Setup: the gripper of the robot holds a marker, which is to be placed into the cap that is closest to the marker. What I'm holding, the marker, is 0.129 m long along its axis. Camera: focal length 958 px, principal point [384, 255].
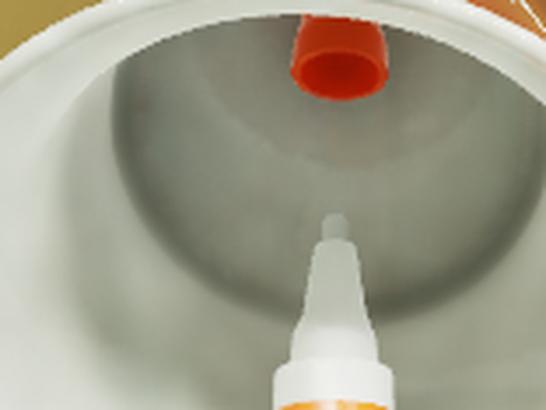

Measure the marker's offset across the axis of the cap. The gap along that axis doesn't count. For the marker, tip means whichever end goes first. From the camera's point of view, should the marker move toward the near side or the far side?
Toward the near side.
